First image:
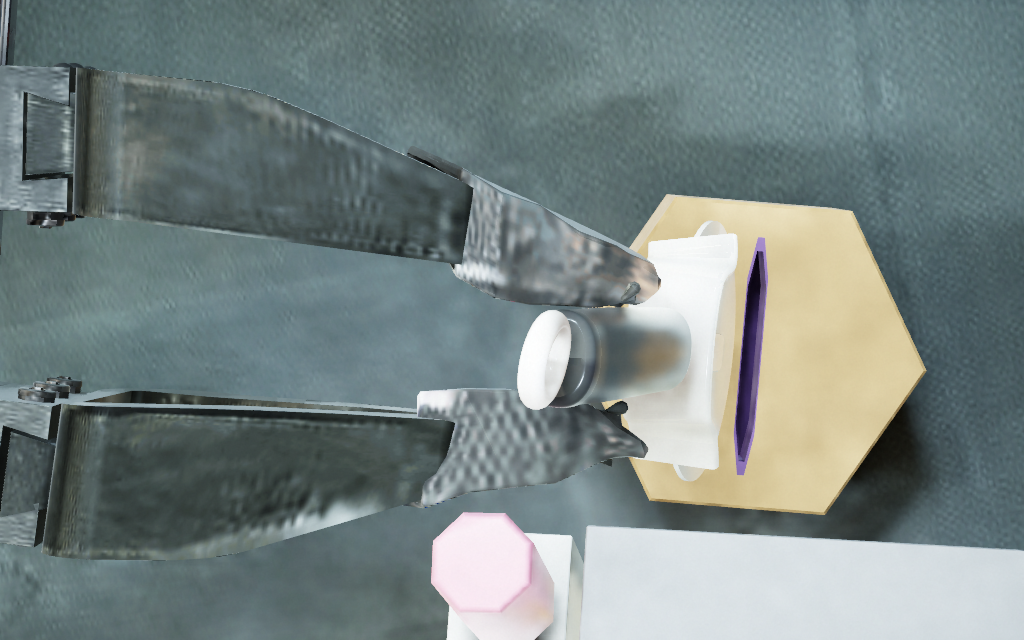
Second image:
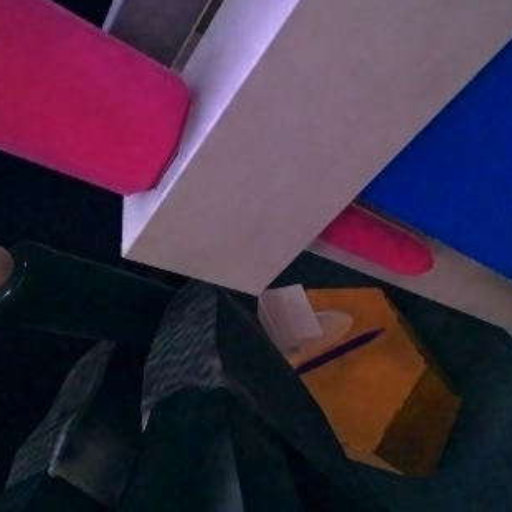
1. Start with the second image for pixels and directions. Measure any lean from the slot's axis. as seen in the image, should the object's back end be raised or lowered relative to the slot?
it should be raised.
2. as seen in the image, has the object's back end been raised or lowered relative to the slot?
it's been lowered.
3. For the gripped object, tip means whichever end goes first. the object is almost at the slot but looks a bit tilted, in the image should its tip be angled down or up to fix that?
its tip should be angled down.
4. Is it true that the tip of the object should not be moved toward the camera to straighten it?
No
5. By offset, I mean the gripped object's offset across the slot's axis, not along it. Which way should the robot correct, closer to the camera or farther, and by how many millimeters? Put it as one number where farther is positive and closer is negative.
+3.1 mm
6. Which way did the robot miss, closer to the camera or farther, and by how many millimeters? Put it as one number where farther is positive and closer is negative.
-3.1 mm
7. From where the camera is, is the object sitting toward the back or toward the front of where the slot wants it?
front
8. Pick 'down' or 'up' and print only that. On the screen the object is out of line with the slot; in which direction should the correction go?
up
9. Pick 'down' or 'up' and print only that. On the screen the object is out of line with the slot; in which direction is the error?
down
